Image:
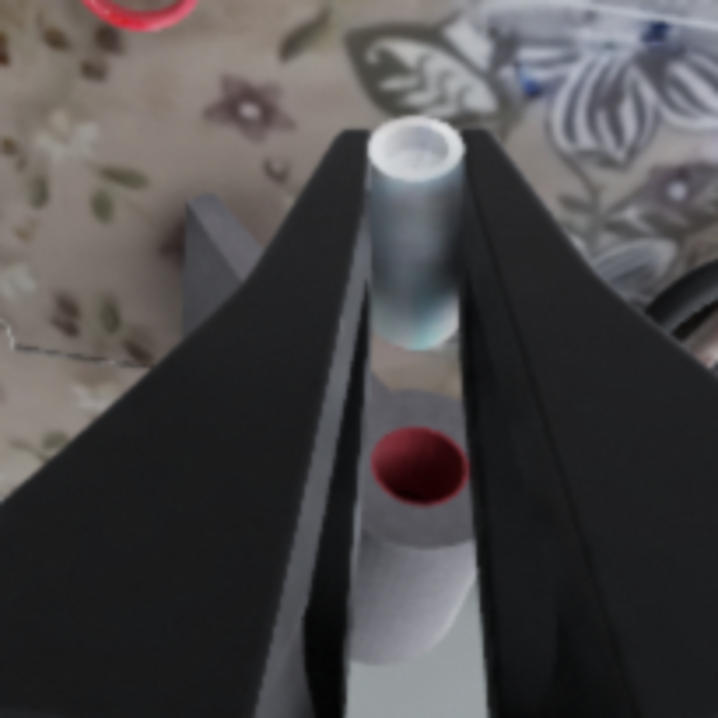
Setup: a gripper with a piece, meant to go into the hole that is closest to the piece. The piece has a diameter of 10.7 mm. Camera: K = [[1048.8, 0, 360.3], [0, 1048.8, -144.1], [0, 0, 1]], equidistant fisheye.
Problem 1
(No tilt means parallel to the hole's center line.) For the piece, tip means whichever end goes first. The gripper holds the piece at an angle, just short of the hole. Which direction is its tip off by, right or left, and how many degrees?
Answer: Right, 8 degrees
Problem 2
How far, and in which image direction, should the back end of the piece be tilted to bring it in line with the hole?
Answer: 8° to the right
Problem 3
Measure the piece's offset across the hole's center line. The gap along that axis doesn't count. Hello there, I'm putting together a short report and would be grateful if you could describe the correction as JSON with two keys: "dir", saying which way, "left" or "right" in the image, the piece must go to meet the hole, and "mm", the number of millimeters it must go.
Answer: {"dir": "right", "mm": 5.8}
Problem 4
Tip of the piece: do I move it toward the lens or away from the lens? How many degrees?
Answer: Toward the lens, 5°
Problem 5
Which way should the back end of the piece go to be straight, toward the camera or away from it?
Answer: Away from the camera, by 5°.
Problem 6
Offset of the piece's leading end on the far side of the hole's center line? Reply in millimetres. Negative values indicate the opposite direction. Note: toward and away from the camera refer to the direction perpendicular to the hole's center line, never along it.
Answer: 3.8
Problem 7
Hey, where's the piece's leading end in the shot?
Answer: (413, 320)
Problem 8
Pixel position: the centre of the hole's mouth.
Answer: (420, 465)
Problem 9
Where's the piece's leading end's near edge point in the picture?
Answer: (402, 356)
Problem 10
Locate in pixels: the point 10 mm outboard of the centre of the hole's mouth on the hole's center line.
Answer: (434, 423)
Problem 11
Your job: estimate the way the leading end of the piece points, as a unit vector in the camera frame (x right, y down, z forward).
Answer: [0.03, 0.89, 0.46]
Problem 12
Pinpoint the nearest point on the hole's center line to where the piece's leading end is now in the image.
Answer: (456, 357)
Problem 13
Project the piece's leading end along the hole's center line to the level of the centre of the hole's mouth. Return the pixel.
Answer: (383, 431)
